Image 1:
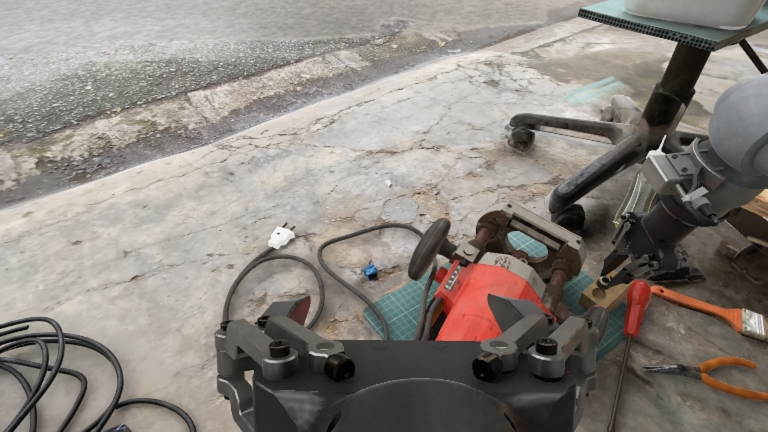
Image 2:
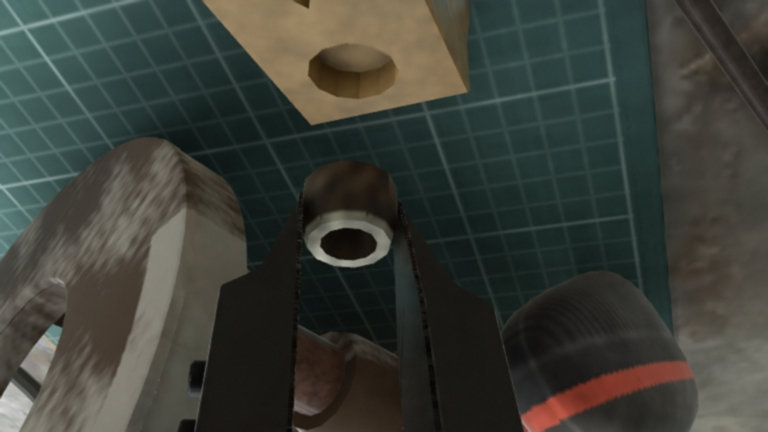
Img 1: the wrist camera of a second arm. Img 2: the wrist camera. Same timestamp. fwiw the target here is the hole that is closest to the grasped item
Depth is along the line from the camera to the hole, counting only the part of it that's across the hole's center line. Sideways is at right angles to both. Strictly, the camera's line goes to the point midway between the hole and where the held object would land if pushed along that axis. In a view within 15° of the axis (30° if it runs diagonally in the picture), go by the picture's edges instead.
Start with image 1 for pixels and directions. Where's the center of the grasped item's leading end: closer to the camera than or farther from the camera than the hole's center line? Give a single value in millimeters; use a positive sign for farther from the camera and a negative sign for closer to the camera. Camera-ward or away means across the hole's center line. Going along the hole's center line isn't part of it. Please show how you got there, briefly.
Image 1: leading end at (602, 284), hole at (599, 293)
Image 2: leading end at (349, 191), hole at (353, 72)
Let g be the gap along the axis, d the offset away from image 1's camera, and s the offset to the right in image 1
s ≈ 2.4 mm
In image 1 it looks 14.9 mm out along the axis: 0.43 g + 0.9 d = 14.9
In image 2 it looks 23.3 mm out along the axis: 0.8 g - 0.37 d - 0.47 s = 23.3
Solving: g = 31.3 mm, d = 1.6 mm
Final answer: 1.6
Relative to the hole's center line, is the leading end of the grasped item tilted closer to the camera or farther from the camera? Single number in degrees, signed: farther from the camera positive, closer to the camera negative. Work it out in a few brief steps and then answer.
Leading end at (602, 284)
10 mm back along its center line: (604, 281)
If it were straight, that would be at (603, 281)
The difference has a component of 0.7 px farther from the camera
At about 0.59 px/mm, that's 0.7 / 0.59 = 1.2 mm
Its rear end leans asin(1.2 / 10) = 7° that way, so its leading end points closer to the camera
Final answer: -7
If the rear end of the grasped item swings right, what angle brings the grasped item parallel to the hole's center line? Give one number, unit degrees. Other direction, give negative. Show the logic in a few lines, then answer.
Leading end at (602, 284)
10 mm back along its center line: (604, 281)
If it were straight, that would be at (603, 281)
The difference has a component of 1.2 px right
At about 0.75 px/mm, that's 1.2 / 0.75 = 1.6 mm
Its rear end leans asin(1.6 / 10) = 9° that way, so its leading end points left
Final answer: -9
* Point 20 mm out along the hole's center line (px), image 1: (600, 288)
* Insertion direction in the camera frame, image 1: [0.30, 0.56, 0.77]
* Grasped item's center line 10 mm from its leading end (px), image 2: (349, 231)
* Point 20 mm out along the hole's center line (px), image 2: (350, 150)
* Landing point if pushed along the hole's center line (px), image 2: (353, 64)
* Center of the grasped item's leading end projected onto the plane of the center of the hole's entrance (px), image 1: (600, 293)
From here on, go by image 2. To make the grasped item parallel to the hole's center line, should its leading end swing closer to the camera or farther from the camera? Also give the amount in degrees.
12 deg closer
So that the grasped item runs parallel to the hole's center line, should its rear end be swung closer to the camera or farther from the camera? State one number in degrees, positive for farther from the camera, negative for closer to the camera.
12
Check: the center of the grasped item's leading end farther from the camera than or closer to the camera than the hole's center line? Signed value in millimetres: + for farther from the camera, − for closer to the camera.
-2.9
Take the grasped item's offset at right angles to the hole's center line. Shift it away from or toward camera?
Away
